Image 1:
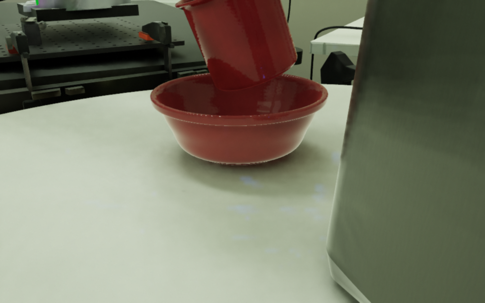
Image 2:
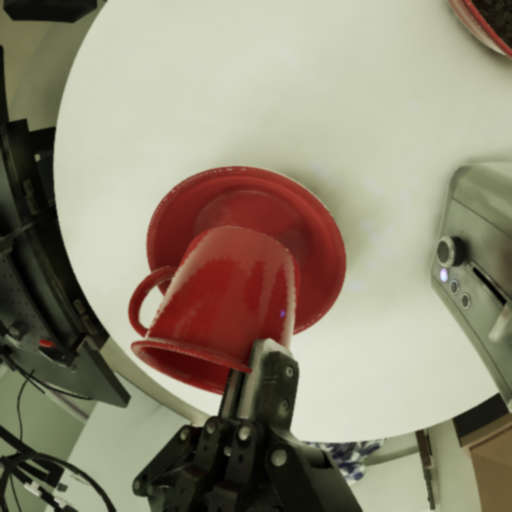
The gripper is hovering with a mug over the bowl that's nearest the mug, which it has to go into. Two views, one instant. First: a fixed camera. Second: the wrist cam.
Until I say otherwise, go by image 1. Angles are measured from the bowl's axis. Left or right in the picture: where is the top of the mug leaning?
Left
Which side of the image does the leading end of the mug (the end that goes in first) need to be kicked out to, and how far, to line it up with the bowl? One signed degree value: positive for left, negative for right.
19.3°
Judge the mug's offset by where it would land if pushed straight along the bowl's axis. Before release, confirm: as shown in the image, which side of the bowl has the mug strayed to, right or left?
Right
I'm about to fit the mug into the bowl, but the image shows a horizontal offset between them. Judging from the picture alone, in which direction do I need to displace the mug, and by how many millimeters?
Left, 16.4 mm.
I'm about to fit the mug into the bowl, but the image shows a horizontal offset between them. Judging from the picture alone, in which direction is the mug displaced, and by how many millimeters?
Right, 16.4 mm.
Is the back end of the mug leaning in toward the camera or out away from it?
toward
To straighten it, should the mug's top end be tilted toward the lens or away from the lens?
Away from the lens, 3.7 degrees.
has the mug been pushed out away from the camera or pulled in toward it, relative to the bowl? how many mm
pushed out away from the camera, 1.3 mm
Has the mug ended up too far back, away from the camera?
Yes
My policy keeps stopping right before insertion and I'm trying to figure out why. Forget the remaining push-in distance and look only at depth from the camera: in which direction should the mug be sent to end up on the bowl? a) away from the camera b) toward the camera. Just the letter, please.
b
